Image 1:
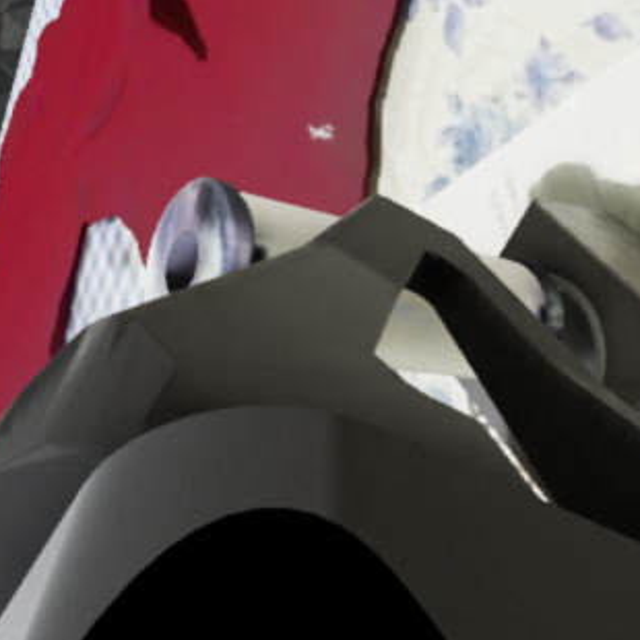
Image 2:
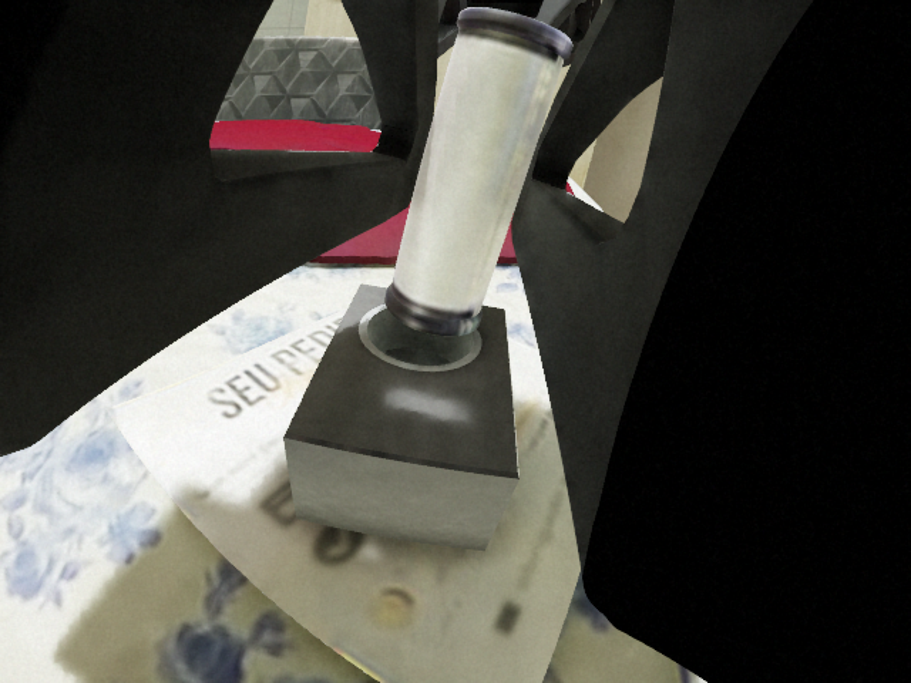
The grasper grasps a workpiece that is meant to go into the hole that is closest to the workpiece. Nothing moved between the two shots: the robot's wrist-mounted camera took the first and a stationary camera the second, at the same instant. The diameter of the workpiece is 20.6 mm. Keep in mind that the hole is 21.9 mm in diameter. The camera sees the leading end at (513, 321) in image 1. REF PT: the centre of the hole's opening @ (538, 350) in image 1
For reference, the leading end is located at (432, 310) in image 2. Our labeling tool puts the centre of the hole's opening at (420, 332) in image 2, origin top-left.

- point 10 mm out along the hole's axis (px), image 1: (495, 351)
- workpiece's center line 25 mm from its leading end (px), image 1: (400, 301)
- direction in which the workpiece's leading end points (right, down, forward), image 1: [0.76, 0.22, 0.61]
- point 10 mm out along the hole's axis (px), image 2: (427, 289)
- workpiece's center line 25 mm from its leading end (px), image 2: (464, 197)
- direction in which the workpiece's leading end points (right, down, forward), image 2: [-0.27, 0.82, 0.50]
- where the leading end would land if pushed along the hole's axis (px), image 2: (430, 320)
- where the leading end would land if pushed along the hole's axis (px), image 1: (523, 322)

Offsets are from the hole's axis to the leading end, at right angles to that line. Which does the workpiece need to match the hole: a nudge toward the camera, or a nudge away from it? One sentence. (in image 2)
It needs a nudge toward the camera.

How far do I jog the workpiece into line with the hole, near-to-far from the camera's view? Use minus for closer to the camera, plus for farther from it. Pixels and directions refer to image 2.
-5.2 mm

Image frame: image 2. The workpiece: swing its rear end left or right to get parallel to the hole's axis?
left

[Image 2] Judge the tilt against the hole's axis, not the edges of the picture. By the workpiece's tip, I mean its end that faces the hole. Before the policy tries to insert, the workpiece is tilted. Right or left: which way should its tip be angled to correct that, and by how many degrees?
Right, 5 degrees

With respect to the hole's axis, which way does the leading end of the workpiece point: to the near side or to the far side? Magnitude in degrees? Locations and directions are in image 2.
3 degrees to the near side

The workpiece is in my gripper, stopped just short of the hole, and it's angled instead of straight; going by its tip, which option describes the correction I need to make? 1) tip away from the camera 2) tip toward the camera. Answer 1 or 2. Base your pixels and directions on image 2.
1

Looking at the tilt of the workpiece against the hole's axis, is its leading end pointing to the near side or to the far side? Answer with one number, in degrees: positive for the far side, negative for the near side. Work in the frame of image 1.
1

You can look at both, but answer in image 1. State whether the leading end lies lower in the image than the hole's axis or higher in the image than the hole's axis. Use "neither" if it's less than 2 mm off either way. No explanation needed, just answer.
higher
